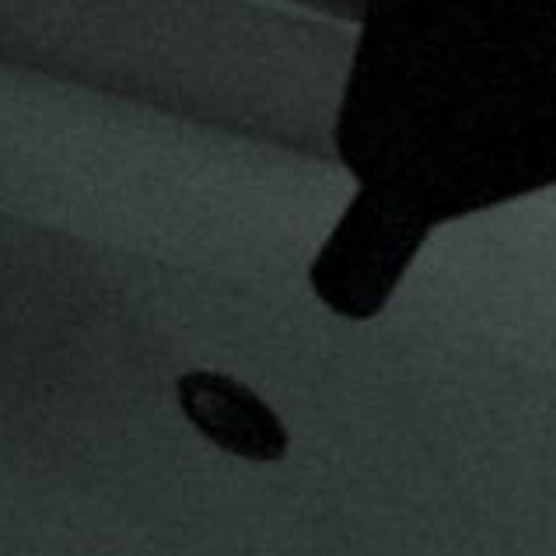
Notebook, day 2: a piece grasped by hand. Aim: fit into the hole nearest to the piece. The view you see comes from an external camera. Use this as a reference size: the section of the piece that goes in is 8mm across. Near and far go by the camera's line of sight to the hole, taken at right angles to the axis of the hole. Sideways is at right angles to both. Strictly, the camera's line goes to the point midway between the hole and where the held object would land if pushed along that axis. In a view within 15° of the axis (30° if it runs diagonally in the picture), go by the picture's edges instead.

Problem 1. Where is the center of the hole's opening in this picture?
(231, 414)
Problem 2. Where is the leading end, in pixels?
(343, 290)
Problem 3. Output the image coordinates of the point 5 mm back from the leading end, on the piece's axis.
(365, 256)
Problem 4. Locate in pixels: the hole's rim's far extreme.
(243, 397)
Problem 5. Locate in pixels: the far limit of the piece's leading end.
(357, 270)
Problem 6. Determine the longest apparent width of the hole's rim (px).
88 px
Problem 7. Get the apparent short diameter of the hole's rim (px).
42 px
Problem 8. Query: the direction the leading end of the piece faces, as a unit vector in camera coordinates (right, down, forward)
[-0.39, 0.69, 0.61]
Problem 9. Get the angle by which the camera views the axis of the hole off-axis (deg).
62 degrees
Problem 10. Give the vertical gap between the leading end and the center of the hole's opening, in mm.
20.1 mm
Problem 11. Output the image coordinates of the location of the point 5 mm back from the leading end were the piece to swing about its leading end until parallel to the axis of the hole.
(369, 253)
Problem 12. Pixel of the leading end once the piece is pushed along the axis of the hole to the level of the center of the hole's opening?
(241, 437)
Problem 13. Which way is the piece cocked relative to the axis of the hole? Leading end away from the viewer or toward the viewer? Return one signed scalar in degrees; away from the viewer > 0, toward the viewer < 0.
10
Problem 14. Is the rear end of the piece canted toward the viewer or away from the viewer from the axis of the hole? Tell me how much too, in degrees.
Toward, 10 degrees
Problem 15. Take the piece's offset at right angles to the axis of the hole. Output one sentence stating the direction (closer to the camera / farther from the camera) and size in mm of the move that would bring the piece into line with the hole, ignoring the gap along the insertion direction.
Move it 2.8 mm farther from the camera.
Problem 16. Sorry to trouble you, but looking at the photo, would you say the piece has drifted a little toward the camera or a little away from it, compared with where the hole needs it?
toward
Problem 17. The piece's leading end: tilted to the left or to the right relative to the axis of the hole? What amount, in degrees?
Right, 2 degrees
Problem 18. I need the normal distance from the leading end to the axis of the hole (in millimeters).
3.5 mm
